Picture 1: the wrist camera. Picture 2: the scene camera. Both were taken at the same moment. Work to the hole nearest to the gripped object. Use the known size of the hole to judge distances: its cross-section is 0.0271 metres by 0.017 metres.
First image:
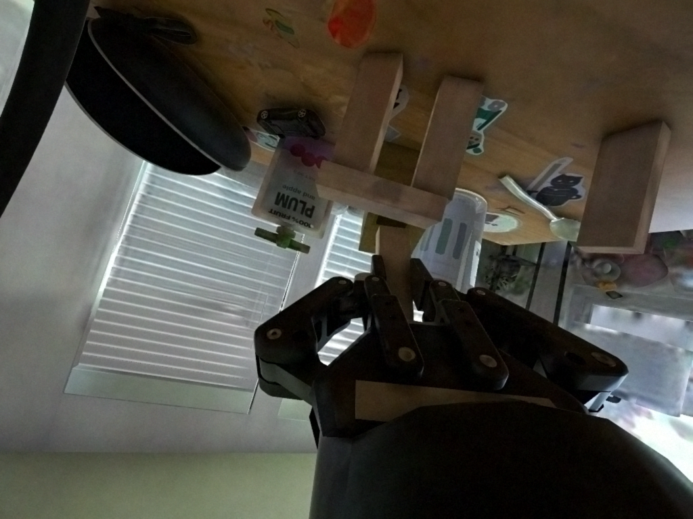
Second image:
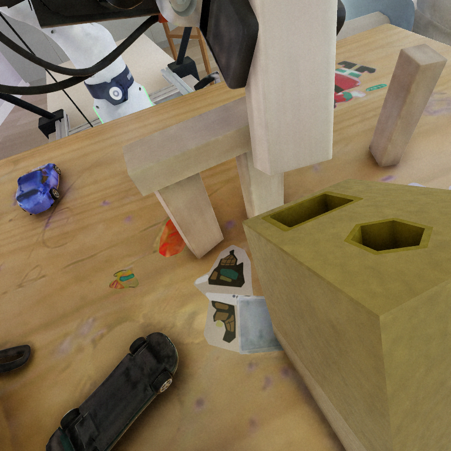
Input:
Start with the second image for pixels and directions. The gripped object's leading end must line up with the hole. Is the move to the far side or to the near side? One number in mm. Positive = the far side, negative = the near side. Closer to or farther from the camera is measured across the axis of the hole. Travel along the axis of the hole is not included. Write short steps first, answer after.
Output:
The second image: leading end at [291, 163], hole at [308, 208]
The first image: leading end at [392, 231], hole at [392, 220]
Let g be the gap along the axis, d the offset away from the second image's camera, and s the offset to the right in the second image
s ≈ -3.0 mm
In the second image it looks 17.9 mm out along the axis: 0.93 g + 0.36 d + 0.01 s = 17.9
In the first image it looks 9.3 mm out along the axis: 0.7 g - 0.51 d + 0.5 s = 9.3
Solving: g = 17.9 mm, d = 3.5 mm
Answer: -3.5
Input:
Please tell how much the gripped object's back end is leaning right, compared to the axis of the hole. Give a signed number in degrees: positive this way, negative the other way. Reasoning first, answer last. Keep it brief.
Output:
Leading end at [291, 163]
30 mm back along its center line: [287, 70]
If it were straight, that would be at [273, 75]
The difference has a component of 15.2 px right
At about 3.29 px/mm, that's 15.2 / 3.29 = 4.6 mm
Its back end leans asin(4.6 / 30) = 9° that way, so its leading end points left
Answer: 9
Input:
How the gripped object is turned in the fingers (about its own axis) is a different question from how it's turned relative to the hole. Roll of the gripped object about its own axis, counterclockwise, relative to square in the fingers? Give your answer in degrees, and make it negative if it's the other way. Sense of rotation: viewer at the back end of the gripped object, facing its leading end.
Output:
-5
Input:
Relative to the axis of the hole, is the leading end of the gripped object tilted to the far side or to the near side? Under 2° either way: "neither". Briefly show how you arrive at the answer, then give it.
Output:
If it were straight, the gripped object would be seen about 79° from end-on
It's seen about 73° from end-on
Its back end leans 79 - 73 = 6° to the near side, so its leading end points to the far side
Answer: far side
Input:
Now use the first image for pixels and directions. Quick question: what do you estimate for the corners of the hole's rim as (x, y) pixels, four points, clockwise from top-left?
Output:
[379, 210], [410, 215], [404, 229], [375, 223]
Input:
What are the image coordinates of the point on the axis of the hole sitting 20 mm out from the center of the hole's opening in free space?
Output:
[392, 236]
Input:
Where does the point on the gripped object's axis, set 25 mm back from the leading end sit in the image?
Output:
[392, 258]
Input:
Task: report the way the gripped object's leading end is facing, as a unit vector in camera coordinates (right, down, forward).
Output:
[0.08, -0.90, 0.42]
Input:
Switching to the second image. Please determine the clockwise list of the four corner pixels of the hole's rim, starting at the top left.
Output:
[268, 216], [324, 193], [354, 200], [289, 227]
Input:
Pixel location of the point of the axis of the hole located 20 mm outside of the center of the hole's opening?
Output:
[299, 157]
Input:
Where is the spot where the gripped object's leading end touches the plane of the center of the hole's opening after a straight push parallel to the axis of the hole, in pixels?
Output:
[300, 207]
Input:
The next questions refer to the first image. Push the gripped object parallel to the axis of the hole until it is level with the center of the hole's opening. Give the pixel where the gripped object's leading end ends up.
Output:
[393, 216]
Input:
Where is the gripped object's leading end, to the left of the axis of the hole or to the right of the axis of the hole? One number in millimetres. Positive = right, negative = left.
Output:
0.1
